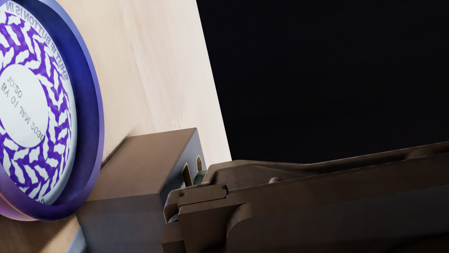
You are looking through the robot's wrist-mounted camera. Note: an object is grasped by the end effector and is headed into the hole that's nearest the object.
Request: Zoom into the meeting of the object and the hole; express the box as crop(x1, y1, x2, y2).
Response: crop(140, 140, 240, 240)
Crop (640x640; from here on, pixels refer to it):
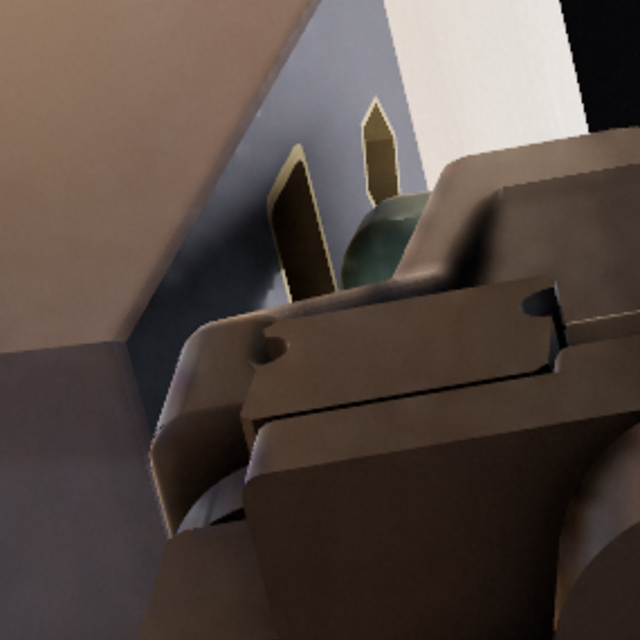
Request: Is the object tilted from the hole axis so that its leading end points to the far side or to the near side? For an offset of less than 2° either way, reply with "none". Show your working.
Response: If it were straight, the object would be seen about 73° from end-on
It's seen about 73° from end-on
Its rear end leans 73 - 73 = 0°
Answer: none
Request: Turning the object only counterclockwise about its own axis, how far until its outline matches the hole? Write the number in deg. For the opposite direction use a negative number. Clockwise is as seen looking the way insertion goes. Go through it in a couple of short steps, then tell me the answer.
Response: Across its leading end, its midline runs from x=335, y=228 to x=374, y=387
Matched to the hole, that would run from x=334, y=230 to x=374, y=386
So it's rolled about 2° clockwise
Answer: +2
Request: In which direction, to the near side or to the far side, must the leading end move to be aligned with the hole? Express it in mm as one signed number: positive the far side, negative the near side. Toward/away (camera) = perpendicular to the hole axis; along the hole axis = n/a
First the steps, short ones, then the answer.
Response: Leading end at x=355, y=308, hole at x=316, y=303
Gap along the axis ≈ 1.5 mm
Pushed straight in, it lands at x=330, y=311
Its miss has a component of 13.8 px to the far side
Scale that way ≈ 4.98 px/mm
Offset = 13.8 / 4.98 = 2.8 mm
Answer: -2.8
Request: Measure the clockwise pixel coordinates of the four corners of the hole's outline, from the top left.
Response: x=301, y=153, x=359, y=388, x=331, y=455, x=269, y=213
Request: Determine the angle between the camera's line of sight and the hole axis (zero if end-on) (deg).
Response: 73
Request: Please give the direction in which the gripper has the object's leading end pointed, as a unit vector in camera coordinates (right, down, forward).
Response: [-0.97, 0.15, 0.21]
